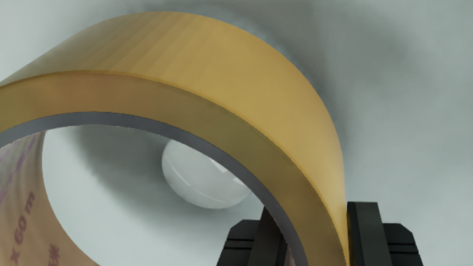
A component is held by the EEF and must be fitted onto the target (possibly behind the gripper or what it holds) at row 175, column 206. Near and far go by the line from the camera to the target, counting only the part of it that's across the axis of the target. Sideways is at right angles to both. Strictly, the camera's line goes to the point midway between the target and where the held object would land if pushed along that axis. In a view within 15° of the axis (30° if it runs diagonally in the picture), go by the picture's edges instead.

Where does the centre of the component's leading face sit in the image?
[174, 177]
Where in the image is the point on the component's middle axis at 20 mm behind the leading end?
[157, 212]
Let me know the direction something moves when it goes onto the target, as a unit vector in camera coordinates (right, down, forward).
[0.12, -0.47, 0.87]
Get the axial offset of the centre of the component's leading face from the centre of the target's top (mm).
10.7
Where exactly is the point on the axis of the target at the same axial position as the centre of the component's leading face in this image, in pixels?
[197, 196]
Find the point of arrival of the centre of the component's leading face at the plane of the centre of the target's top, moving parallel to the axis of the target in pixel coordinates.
[184, 156]
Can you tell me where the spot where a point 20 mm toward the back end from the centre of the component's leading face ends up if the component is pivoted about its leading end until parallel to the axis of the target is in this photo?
[152, 223]
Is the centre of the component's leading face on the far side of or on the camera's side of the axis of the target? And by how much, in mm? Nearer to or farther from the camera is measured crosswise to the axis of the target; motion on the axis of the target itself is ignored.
2.9 mm to the camera's side
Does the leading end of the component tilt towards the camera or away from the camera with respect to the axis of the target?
away
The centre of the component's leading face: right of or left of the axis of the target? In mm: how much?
8.1 mm left
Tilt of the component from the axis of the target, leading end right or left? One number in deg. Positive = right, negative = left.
0
